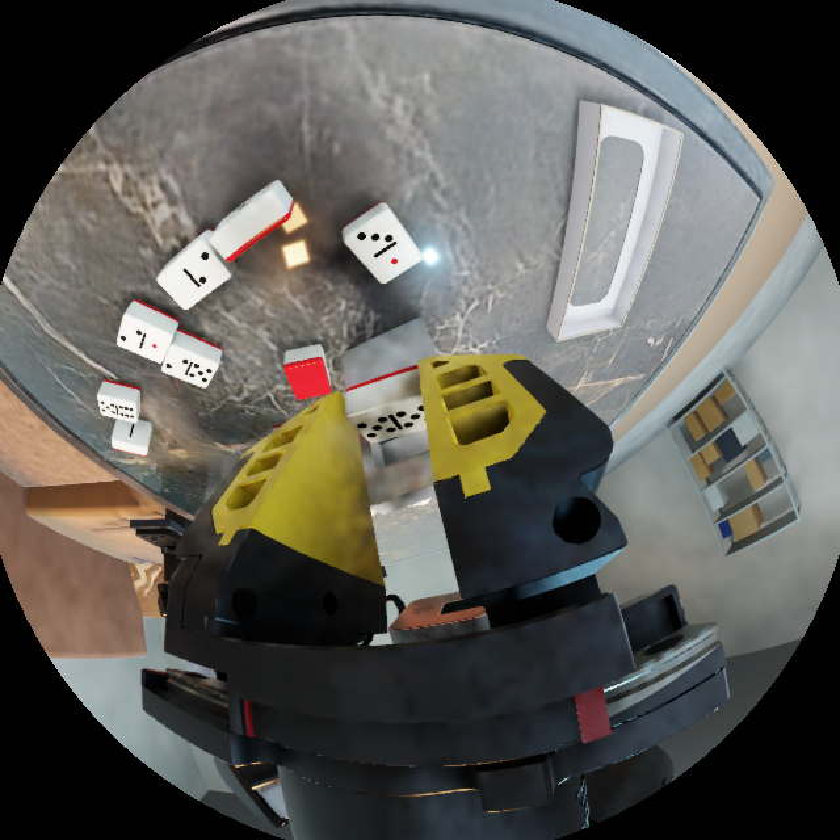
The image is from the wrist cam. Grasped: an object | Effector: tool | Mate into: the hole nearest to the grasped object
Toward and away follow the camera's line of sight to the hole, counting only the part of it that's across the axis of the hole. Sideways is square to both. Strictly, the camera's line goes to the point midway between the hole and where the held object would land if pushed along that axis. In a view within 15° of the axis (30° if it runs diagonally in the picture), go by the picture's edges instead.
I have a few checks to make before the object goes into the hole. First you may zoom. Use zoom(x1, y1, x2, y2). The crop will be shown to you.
zoom(320, 360, 500, 540)
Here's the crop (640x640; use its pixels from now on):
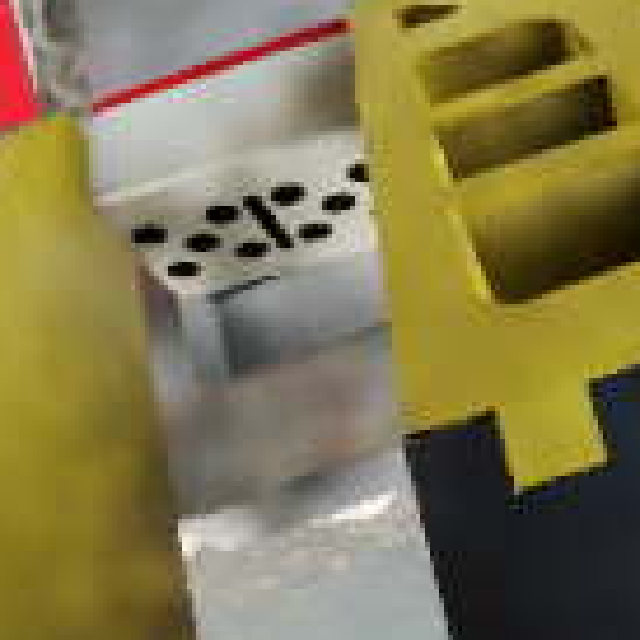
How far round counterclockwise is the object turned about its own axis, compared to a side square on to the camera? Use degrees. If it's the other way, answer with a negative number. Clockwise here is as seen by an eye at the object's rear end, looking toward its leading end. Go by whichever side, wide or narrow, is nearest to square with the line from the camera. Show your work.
Across its leading end, its midline runs from [178, 252] to [426, 180]
Square to the camera, that would run from [191, 294] to [406, 139]
So it's rolled about 23° clockwise
=> -23
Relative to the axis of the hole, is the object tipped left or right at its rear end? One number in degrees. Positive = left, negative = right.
-2
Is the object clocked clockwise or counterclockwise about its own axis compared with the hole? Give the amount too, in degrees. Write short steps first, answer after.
Across its leading end, its midline runs from [178, 252] to [426, 180]
Matched to the hole, that would run from [179, 264] to [422, 167]
So it's rolled about 7° clockwise
=> Clockwise, 7°
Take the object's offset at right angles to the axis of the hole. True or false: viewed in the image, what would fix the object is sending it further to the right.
False
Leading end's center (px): [298, 217]
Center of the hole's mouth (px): [308, 277]
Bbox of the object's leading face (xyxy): [174, 129, 438, 305]
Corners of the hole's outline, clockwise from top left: [171, 266], [417, 163], [463, 288], [198, 392]
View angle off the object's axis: 34°
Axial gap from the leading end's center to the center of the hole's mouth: 13.3 mm
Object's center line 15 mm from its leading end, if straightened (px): [244, 149]
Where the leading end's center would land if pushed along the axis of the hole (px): [338, 265]
